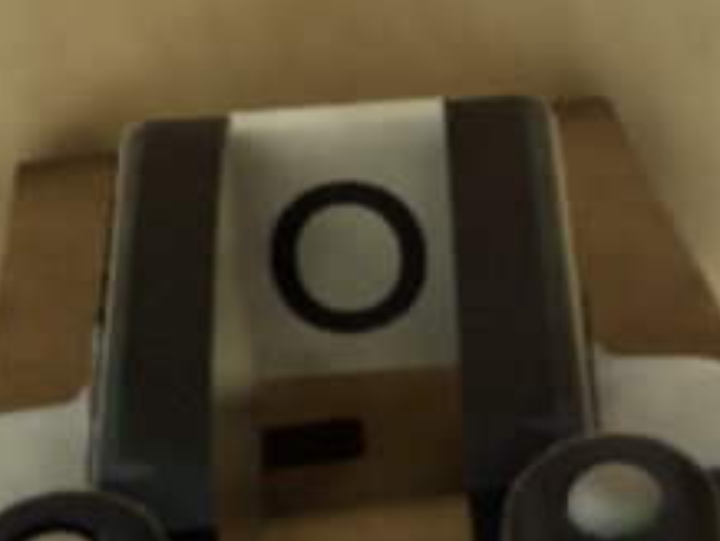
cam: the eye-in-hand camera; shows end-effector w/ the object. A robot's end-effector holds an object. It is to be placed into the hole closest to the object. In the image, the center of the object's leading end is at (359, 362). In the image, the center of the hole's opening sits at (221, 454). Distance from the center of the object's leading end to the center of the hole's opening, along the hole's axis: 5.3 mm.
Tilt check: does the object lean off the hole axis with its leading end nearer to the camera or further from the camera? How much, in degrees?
1° nearer

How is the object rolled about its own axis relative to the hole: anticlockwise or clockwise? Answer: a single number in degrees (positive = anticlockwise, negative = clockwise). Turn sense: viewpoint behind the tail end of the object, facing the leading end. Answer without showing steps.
-6

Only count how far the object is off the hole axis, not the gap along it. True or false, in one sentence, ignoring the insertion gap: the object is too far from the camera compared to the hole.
True, it is too far from the camera.

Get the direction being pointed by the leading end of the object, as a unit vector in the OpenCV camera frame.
[0.07, 0.93, 0.36]

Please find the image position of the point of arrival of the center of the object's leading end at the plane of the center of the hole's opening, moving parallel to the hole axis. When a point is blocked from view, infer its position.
(366, 427)

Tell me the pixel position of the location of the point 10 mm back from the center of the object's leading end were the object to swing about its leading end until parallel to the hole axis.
(345, 233)

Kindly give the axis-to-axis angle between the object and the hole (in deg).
1

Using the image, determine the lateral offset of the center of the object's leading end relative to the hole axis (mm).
10.6
